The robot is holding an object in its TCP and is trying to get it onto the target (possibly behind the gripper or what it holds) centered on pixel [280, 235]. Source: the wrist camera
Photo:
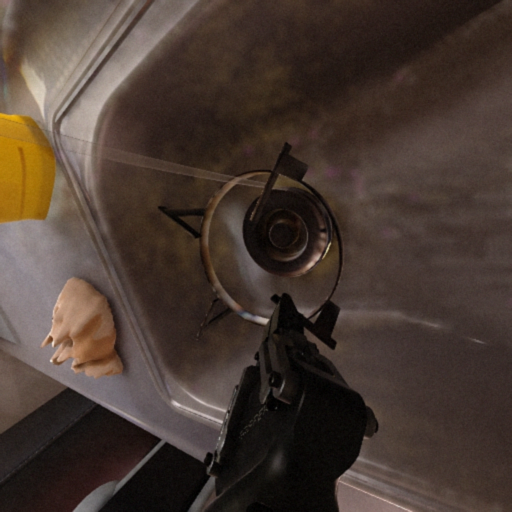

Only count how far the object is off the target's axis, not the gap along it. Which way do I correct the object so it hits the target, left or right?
left
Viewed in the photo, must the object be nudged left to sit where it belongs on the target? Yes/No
Yes
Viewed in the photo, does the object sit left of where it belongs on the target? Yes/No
No
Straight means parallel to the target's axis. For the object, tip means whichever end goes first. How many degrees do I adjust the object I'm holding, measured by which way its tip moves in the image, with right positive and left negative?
-2°
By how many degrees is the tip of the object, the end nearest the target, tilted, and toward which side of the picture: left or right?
2° to the right
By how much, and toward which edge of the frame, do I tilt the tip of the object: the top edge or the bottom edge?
5° toward the top edge
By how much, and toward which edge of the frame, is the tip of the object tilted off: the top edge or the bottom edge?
5° toward the bottom edge
